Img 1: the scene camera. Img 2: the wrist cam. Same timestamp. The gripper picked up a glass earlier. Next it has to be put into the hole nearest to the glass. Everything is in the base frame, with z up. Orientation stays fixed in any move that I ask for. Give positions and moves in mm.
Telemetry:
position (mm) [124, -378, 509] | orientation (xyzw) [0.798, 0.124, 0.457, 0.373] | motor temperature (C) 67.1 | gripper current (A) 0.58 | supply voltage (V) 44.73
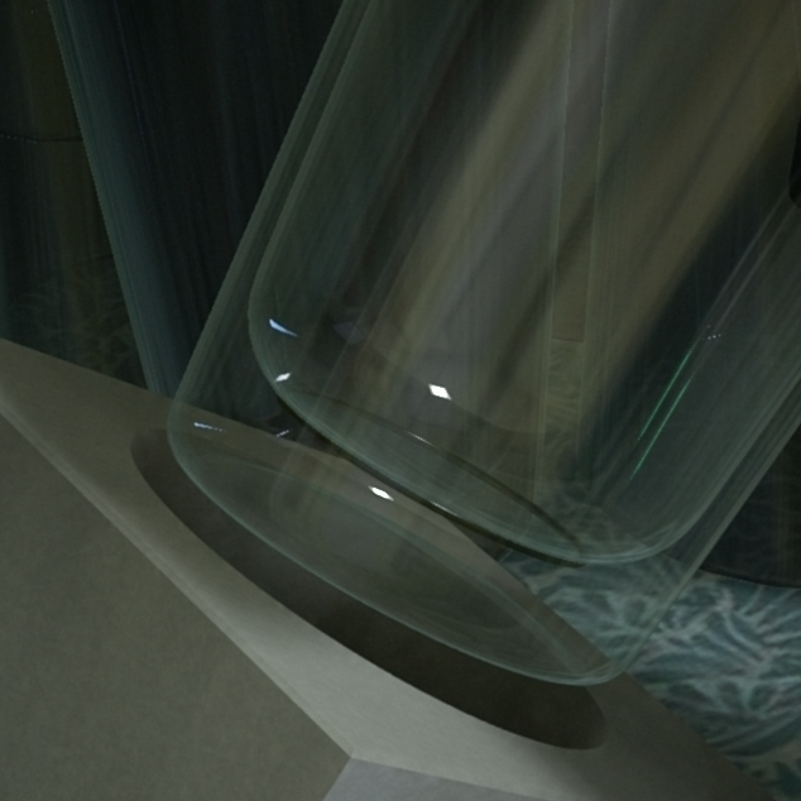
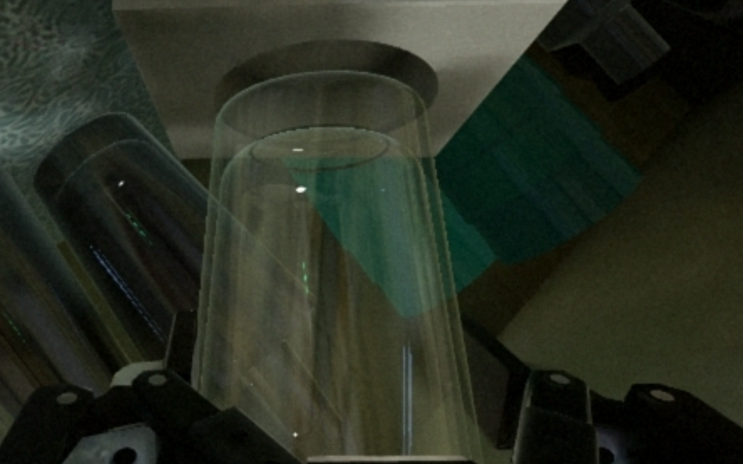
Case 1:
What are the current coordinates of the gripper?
[124, -378, 509]
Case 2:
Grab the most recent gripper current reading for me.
0.58 A
